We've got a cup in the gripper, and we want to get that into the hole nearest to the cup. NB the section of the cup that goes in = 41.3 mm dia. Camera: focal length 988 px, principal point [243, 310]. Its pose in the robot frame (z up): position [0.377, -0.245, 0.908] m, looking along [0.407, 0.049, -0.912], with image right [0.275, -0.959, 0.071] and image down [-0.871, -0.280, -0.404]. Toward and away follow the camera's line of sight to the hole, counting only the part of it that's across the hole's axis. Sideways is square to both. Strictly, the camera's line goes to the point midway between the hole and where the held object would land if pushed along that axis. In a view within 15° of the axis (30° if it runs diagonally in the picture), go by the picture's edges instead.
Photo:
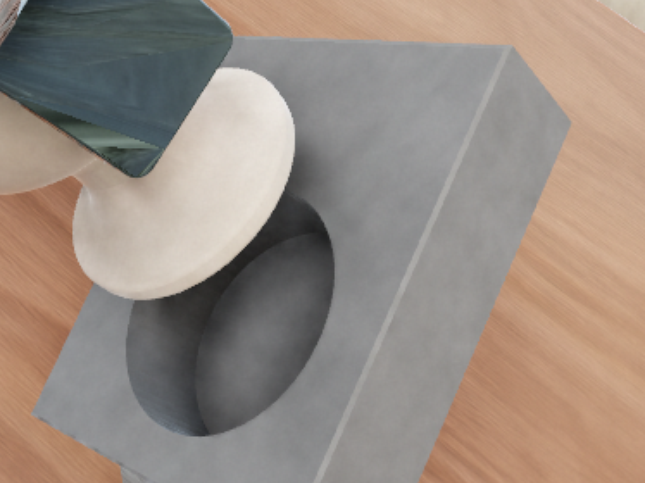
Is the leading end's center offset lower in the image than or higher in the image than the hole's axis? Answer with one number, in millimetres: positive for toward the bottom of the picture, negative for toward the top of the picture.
-13
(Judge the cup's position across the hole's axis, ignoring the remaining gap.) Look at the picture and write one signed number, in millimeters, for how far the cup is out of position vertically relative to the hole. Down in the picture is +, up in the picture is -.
-13 mm
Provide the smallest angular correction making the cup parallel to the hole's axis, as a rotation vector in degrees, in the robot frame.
[-3, -5, 4]
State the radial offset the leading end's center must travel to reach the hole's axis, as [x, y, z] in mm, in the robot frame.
[-13.6, 0.3, -2.7]
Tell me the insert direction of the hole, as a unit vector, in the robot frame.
[0.13, -0.66, -0.74]
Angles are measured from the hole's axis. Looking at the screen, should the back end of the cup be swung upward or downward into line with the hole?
downward
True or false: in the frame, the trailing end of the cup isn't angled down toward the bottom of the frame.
True
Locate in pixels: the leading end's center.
[188, 189]
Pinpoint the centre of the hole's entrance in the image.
[222, 306]
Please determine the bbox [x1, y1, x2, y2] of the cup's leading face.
[89, 85, 297, 303]
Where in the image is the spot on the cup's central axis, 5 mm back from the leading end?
[169, 171]
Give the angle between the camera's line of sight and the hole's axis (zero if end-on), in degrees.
47.0
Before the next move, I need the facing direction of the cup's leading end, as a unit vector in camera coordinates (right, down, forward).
[0.56, 0.47, 0.68]
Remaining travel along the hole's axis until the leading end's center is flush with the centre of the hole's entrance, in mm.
15 mm
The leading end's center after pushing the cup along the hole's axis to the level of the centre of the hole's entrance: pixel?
[248, 230]
